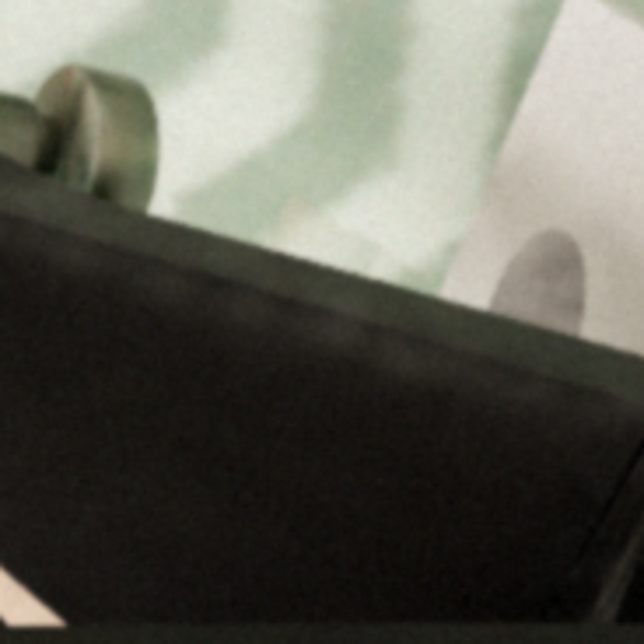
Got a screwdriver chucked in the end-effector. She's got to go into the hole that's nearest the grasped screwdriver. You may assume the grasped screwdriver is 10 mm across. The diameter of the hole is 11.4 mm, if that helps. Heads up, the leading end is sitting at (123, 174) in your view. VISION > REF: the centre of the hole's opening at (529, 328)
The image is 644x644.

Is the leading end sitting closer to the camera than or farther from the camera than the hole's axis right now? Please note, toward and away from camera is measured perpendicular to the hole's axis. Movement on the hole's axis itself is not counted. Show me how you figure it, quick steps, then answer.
Leading end at (123, 174), hole at (529, 328)
Gap along the axis ≈ 24.5 mm
Pushed straight in, it lands at (531, 298)
Its miss has a component of 6.3 px farther from the camera
Scale that way ≈ 8.33 px/mm
Offset = 6.3 / 8.33 = 0.8 mm
Final answer: Farther
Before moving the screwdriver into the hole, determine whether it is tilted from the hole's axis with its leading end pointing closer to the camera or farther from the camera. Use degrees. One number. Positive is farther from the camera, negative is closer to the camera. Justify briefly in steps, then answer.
If it were straight, the screwdriver would be seen about 75° from end-on
It's seen about 64° from end-on
Its rear end leans 75 - 64 = 11° closer to the camera, so its leading end points farther from the camera
Final answer: 11
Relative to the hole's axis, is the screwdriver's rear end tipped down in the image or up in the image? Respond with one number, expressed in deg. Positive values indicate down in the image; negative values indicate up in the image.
5
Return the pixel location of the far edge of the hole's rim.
(485, 314)
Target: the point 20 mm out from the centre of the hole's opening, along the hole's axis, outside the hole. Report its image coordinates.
(197, 229)
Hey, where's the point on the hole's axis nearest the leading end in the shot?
(118, 205)
